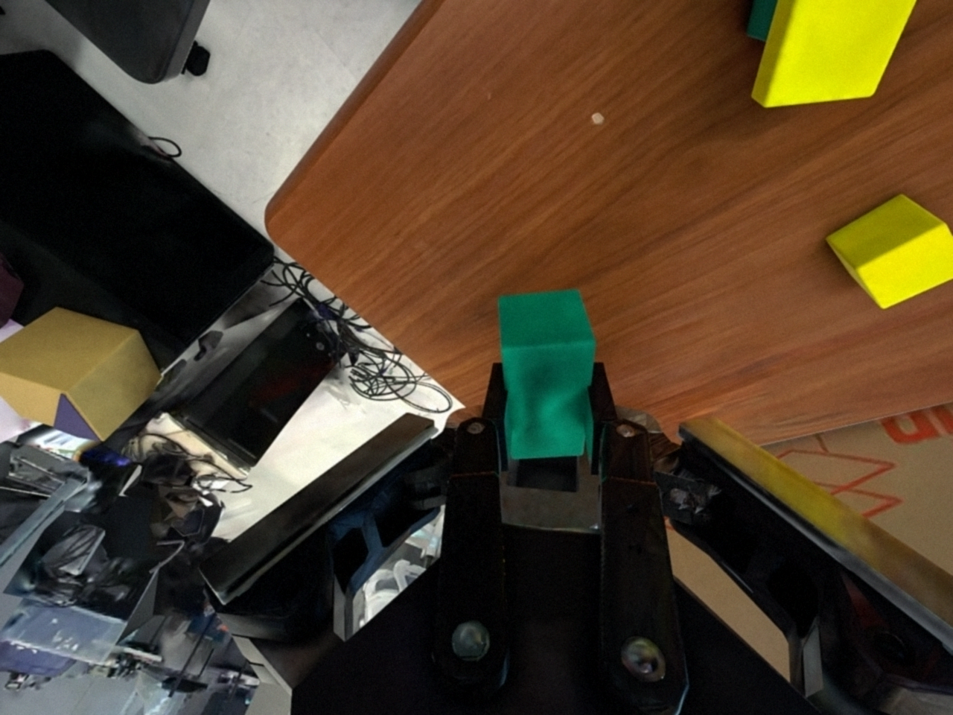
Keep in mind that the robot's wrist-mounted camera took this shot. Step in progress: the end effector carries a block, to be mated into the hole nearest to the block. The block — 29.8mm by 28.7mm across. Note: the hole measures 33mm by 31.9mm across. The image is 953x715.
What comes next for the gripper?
Twist the block 10° clockwise, as seen from its rear end. Then guide it straight in.

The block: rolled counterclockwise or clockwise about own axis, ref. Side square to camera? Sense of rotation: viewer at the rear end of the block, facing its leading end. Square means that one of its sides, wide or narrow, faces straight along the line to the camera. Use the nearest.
Counterclockwise

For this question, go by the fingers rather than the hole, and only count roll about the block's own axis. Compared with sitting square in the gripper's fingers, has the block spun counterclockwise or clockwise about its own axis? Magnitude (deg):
Counterclockwise, 6°
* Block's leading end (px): [543, 428]
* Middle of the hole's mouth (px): [543, 456]
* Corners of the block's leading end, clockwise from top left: [507, 404], [571, 400], [583, 456], [511, 460]
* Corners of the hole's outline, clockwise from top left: [513, 426], [578, 430], [579, 492], [505, 485]
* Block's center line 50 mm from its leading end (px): [542, 339]
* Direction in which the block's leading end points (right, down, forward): [0.11, 0.73, 0.67]

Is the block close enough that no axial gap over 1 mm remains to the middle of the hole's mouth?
No
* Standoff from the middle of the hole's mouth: 0.0219 m
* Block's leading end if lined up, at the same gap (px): [542, 428]
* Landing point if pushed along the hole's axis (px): [544, 457]
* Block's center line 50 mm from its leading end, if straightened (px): [540, 340]
